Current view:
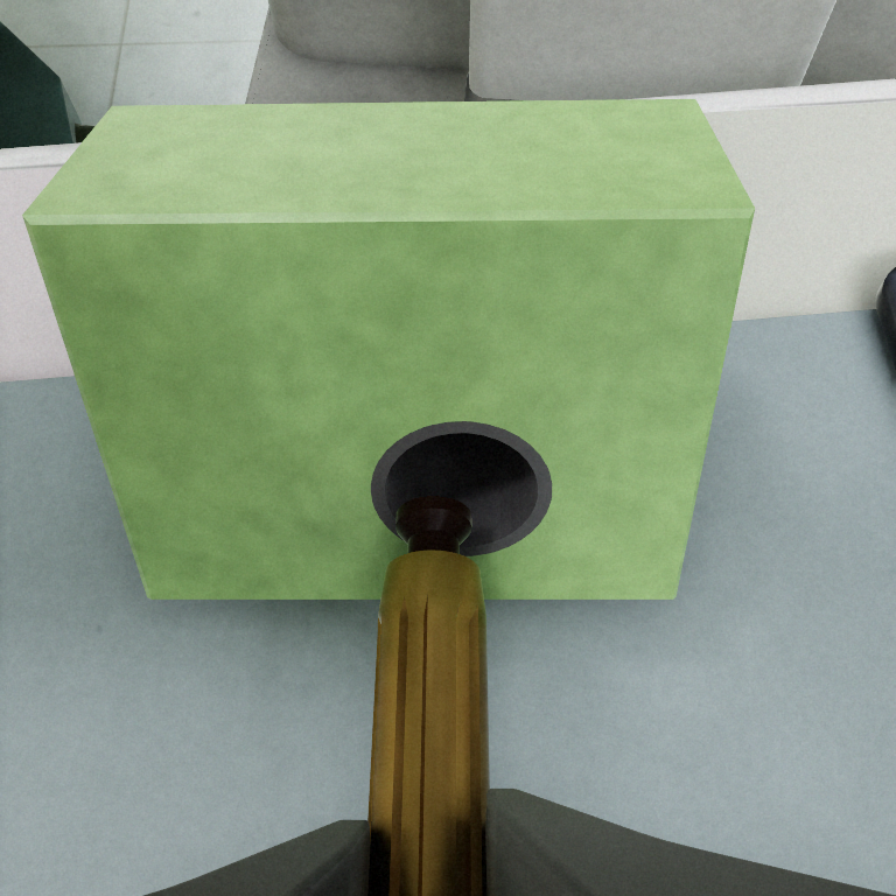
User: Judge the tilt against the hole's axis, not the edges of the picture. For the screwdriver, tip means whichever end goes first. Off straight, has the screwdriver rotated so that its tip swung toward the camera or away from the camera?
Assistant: Toward the camera

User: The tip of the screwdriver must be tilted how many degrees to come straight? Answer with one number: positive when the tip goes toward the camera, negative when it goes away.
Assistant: -15°

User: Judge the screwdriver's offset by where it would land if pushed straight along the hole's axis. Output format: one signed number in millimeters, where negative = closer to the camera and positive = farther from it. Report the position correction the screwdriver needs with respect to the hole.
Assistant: -1.8

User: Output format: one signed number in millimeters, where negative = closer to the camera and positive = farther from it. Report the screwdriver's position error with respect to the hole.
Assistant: 1.8

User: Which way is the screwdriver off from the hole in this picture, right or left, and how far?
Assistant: Left, 2.8 mm

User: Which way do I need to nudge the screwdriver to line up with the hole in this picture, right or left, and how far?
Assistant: Right, 2.8 mm

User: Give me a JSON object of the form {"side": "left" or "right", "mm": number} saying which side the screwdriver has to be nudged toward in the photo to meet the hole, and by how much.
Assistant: {"side": "right", "mm": 2.8}
